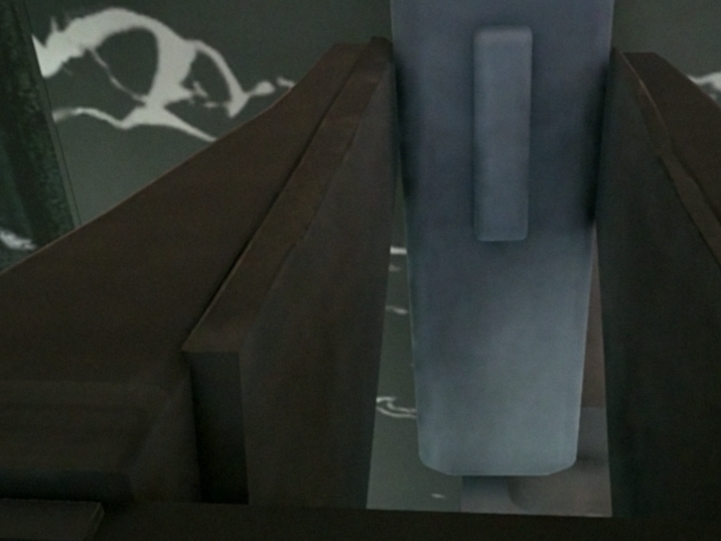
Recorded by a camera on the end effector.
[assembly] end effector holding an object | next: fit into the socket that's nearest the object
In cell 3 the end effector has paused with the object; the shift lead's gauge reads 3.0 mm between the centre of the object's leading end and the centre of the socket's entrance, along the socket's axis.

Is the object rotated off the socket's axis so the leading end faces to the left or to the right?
Right
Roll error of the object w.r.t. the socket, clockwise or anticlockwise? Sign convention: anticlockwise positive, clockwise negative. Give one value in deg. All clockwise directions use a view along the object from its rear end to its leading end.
3
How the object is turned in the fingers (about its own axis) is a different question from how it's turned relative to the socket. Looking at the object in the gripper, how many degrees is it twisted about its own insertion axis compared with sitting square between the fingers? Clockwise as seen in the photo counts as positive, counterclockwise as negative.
-2°
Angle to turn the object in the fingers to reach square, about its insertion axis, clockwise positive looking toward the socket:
+2°
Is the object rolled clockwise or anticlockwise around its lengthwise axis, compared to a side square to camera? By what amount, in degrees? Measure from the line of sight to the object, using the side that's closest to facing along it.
Anticlockwise, 3°
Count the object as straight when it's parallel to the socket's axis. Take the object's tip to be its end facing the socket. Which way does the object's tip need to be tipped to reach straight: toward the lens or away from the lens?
Away from the lens, by 10°.
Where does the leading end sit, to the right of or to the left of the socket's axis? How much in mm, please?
Left, 13.7 mm
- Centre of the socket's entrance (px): x=589, y=457
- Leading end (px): x=495, y=441
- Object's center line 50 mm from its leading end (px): x=498, y=139
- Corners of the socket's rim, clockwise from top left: x=506, y=404, x=664, y=409, x=680, y=517, x=507, y=509
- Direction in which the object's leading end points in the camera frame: [0.06, 0.84, 0.54]
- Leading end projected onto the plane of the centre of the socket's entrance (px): x=495, y=453
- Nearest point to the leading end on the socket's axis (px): x=590, y=446
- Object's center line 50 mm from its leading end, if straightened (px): x=504, y=180
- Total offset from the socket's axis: 13.8 mm
